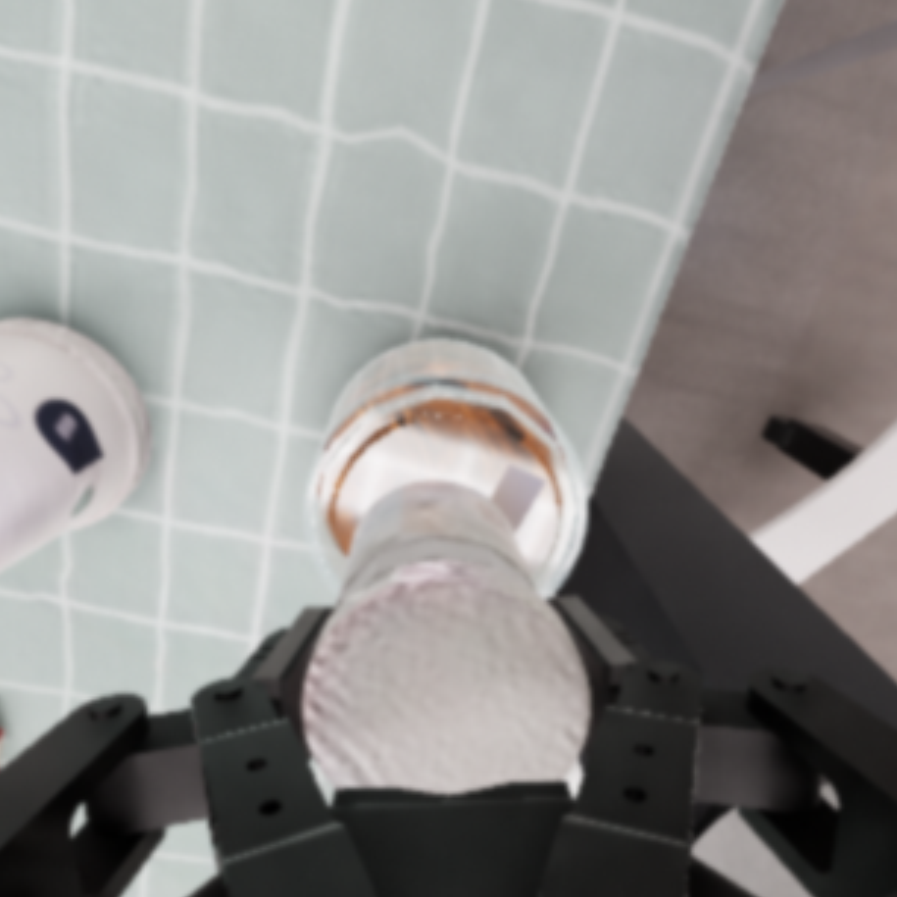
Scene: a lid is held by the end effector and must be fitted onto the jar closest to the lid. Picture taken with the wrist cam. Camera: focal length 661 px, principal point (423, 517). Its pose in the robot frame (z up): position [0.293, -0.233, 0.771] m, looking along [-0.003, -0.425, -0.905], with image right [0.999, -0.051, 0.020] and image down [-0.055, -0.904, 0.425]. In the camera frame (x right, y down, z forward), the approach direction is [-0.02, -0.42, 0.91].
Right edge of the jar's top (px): (547, 642)

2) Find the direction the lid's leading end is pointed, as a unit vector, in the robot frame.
[0.01, -0.14, -0.99]

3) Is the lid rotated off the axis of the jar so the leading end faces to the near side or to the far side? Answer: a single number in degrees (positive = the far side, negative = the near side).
+8

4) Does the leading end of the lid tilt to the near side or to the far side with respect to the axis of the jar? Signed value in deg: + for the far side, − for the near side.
+8

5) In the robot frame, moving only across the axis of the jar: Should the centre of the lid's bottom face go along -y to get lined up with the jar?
Yes
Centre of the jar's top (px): (439, 649)
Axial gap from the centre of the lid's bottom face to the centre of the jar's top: 16.1 mm

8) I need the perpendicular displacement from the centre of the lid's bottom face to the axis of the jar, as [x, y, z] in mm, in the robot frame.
[-0.3, -3.1, 0.0]
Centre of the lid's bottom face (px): (444, 685)

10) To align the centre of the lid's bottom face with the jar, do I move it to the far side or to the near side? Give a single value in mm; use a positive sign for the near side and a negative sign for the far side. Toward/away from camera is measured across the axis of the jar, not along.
-3.1

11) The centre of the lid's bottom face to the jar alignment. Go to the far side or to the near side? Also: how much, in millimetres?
Far side, 3.1 mm
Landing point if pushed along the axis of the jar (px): (440, 638)
